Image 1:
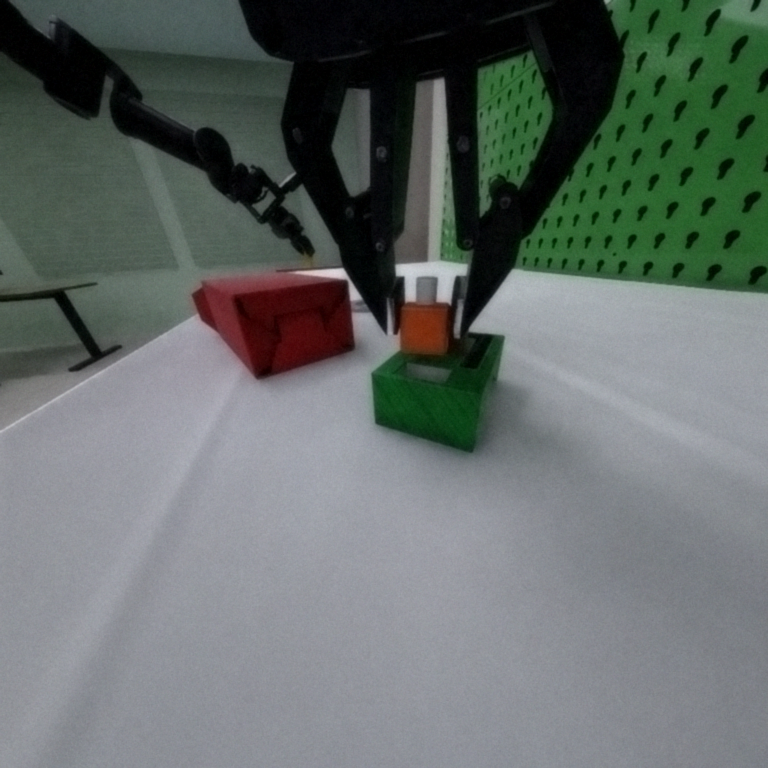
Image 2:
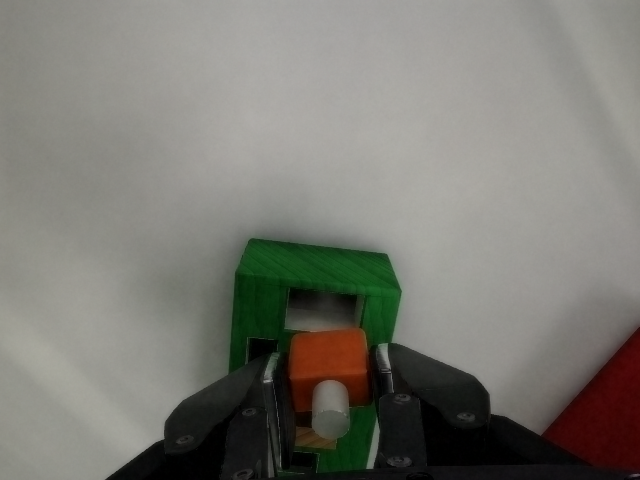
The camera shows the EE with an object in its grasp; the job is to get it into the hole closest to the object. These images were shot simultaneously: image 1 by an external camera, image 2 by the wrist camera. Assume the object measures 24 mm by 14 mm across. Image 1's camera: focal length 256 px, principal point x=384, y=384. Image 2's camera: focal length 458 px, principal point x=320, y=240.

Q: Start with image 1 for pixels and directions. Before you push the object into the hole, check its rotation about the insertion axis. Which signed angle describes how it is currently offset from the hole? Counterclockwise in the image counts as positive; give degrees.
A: +14°

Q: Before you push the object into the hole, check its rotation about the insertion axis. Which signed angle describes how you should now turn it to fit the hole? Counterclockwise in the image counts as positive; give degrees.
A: -14°

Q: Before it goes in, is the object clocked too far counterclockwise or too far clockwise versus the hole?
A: counterclockwise

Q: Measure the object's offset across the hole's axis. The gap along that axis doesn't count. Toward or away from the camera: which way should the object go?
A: Toward the camera
